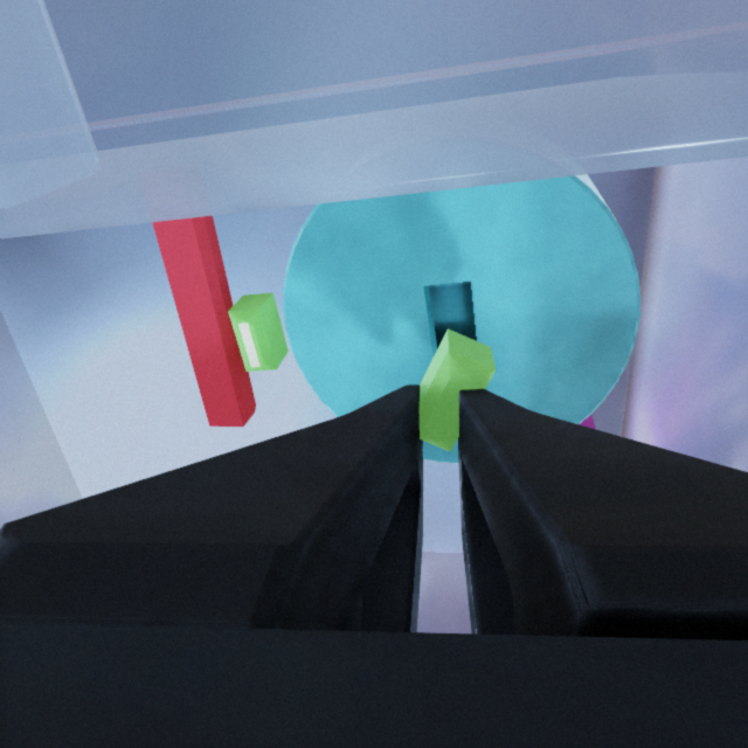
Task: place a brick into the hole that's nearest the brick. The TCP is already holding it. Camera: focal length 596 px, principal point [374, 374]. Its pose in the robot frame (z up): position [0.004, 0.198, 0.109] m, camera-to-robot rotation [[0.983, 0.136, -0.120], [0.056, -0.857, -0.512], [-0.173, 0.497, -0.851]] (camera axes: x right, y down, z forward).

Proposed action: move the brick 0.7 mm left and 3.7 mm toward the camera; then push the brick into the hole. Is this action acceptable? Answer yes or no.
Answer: No. Tilt the brick's back end 4° left and 7° away from the camera, pivoting on its leading end. Twist it 32° counterclockwise, as seen from its back end. Then make that move, and slide it straight in.

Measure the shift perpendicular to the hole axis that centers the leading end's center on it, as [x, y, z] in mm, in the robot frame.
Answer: [-0.7, 3.7, 0.0]

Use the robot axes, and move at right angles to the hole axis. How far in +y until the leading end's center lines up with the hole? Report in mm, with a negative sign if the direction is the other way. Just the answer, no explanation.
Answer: 3.7

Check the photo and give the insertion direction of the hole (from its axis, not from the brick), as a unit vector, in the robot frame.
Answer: [0.00, 0.00, -1.00]

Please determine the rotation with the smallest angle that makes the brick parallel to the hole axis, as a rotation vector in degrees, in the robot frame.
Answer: [7, -4, 0]
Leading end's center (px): [448, 377]
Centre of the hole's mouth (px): [451, 325]
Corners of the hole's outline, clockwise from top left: [423, 286], [470, 281], [478, 362], [434, 365]
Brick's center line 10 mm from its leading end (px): [449, 403]
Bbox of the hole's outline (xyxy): [423, 281, 478, 365]
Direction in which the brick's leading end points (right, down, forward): [0.10, -0.40, 0.91]
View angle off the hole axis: 25°
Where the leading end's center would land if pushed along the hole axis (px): [453, 343]
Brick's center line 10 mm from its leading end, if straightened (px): [444, 409]
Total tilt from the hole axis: 8°
